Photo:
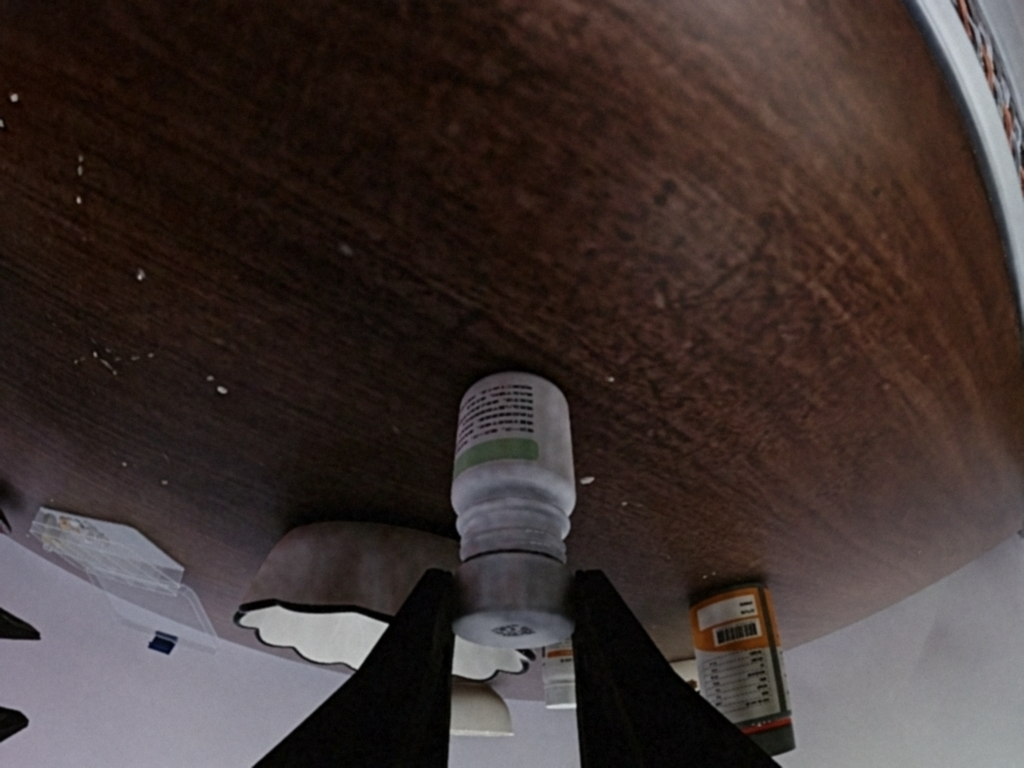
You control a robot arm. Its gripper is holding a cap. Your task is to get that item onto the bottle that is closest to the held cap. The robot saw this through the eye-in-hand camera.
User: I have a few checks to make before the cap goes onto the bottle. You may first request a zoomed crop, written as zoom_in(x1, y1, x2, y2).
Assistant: zoom_in(410, 470, 600, 660)
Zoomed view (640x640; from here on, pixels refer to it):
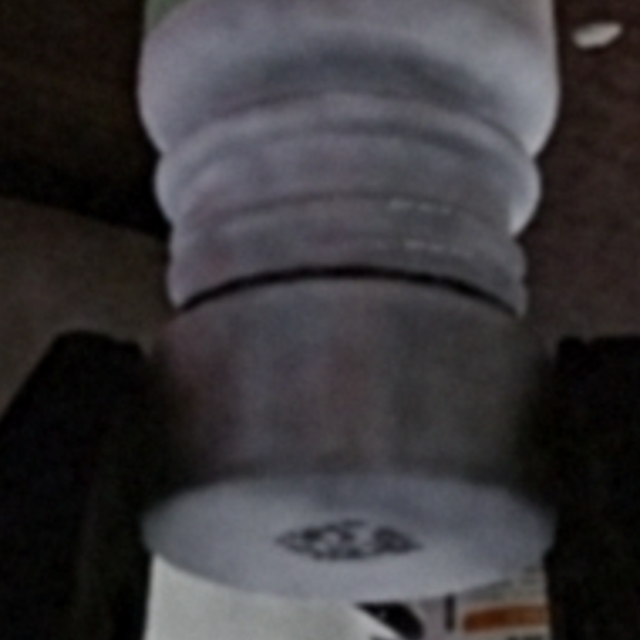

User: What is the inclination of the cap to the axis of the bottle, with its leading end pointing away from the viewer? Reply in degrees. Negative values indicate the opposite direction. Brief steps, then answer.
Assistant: Leading end at (348, 372)
10 mm back along its center line: (348, 517)
If it were straight, that would be at (347, 521)
The difference has a component of 3.8 px toward the viewer
At about 4.24 px/mm, that's 3.8 / 4.24 = 0.9 mm
Its tail end leans asin(0.9 / 10) = 5° that way, so its leading end points away from the viewer
=> 5

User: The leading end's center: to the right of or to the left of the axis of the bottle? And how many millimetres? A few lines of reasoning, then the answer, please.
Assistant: Leading end at (348, 372), bottle at (345, 345)
Gap along the axis ≈ 2.0 mm
Pushed straight on, it lands at (348, 343)
Its miss has a component of 2.9 px to the right
Scale that way ≈ 15.7 px/mm
Offset = 2.9 / 15.7 = 0.2 mm
=> Right, 0.2 mm

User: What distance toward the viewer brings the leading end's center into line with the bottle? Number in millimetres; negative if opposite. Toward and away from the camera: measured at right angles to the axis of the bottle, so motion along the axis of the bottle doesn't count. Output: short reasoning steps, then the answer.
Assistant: Leading end at (348, 372), bottle at (345, 345)
Gap along the axis ≈ 2.0 mm
Pushed straight on, it lands at (348, 343)
Its miss has a component of 1.9 px toward the viewer
Scale that way ≈ 5.63 px/mm
Offset = 1.9 / 5.63 = 0.3 mm
=> -0.3

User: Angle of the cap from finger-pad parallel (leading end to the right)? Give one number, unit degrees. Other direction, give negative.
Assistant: 0
